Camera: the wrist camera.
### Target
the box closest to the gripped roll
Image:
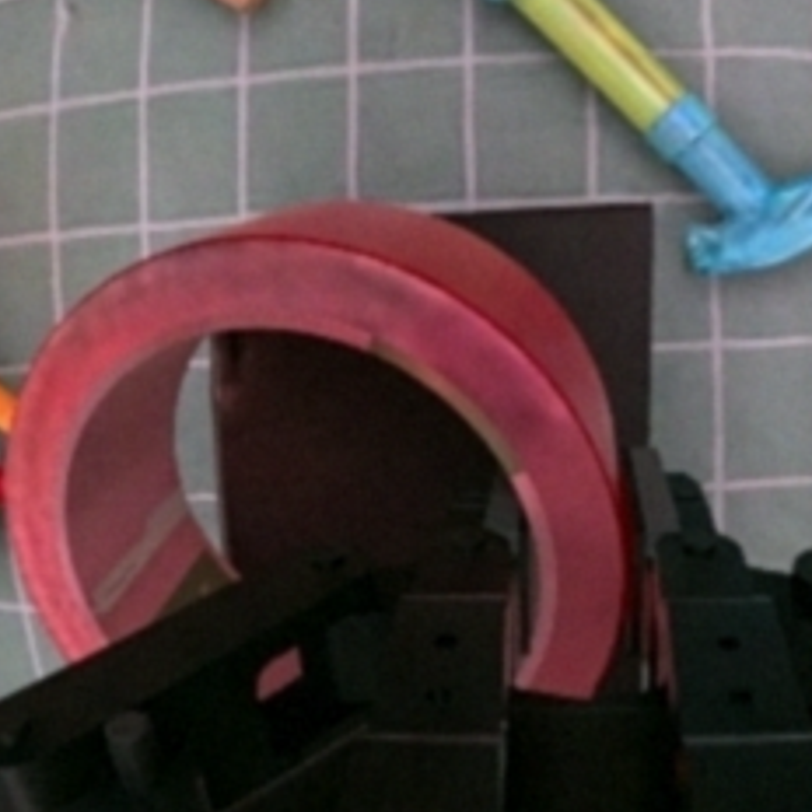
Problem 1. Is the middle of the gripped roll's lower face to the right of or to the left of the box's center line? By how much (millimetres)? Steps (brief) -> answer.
Leading end at (353, 465), box at (421, 478)
Gap along the axis ≈ 13.3 mm
Pushed straight on, it lands at (368, 450)
Its miss has a component of 52.2 px left
Scale that way ≈ 4.5 px/mm
Offset = 52.2 / 4.5 = 11.6 mm
Answer: 11.6 mm left

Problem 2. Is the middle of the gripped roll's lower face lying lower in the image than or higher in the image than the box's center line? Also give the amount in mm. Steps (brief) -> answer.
Leading end at (353, 465), box at (421, 478)
Gap along the axis ≈ 13.3 mm
Pushed straight on, it lands at (368, 450)
Its miss has a component of 27.7 px toward the top of the picture
Scale that way ≈ 4.5 px/mm
Offset = 27.7 / 4.5 = 6.2 mm
Answer: 6.2 mm higher

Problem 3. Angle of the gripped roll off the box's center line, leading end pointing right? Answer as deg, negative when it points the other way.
0

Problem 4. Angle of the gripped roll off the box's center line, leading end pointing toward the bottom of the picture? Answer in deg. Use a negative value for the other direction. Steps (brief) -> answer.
Leading end at (353, 465)
30 mm back along its center line: (316, 536)
If it were straight, that would be at (312, 508)
The difference has a component of 29.4 px toward the bottom of the picture
At about 5.63 px/mm, that's 29.4 / 5.63 = 5.2 mm
Its back end leans asin(5.2 / 30) = 10° that way, so its leading end points toward the top of the picture
Answer: -10
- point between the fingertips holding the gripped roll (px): (579, 510)
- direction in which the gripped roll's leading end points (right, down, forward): [-0.06, -0.28, 0.96]
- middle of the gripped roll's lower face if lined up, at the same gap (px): (411, 495)
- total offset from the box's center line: 13.1 mm
